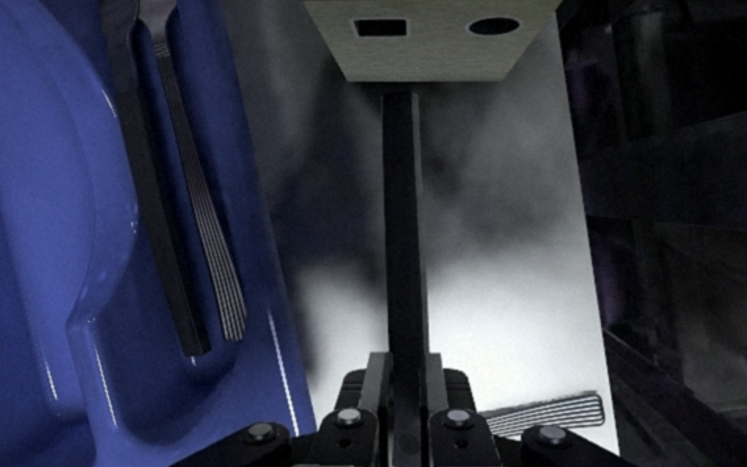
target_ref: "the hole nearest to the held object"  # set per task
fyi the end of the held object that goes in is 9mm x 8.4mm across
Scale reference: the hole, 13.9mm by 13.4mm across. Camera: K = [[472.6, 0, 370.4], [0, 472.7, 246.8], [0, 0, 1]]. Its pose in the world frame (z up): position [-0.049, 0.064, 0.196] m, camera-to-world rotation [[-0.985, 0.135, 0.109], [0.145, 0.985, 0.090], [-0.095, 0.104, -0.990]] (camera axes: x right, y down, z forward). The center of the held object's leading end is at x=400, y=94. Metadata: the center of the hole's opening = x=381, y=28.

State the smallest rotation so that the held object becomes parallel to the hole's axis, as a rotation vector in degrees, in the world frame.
[3, 0, -4]

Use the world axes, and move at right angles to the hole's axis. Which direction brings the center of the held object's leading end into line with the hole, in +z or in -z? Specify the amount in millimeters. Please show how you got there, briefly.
Move right ≈ -5.7 mm, along [-0.98, 0.16, -0.06]
Move away from the camera ≈ 0.1 mm, along [0.06, -0.01, -1.00]
z: -5.7 × -0.06 + 0.1 × -1.0 = 0.2 mm
=> +z, 0.2 mm

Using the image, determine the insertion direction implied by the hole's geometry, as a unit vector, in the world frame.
[-0.16, -0.99, 0.00]

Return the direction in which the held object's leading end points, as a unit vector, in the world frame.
[-0.10, -0.99, 0.04]

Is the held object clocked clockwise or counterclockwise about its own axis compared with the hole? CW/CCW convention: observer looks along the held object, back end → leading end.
counterclockwise

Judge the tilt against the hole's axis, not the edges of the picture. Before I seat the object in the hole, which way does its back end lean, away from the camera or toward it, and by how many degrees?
Away from the camera, by 2 degrees.

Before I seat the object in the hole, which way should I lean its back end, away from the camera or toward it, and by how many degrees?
Toward the camera, by 2 degrees.

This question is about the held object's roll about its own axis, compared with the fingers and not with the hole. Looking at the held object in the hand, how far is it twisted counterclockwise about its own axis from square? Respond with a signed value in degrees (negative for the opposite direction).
15

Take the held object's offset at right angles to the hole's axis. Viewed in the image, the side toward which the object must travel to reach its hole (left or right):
Left

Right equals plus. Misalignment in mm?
5.7 mm
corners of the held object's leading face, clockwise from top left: x=380, y=93, x=410, y=90, x=418, y=94, x=390, y=98
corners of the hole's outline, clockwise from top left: x=352, y=19, x=406, y=18, x=406, y=36, x=358, y=36
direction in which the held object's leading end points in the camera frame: [-0.05, -0.99, -0.14]
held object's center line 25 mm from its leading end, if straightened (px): x=397, y=184
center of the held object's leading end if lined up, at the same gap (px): x=379, y=94
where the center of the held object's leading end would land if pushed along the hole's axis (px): x=401, y=28
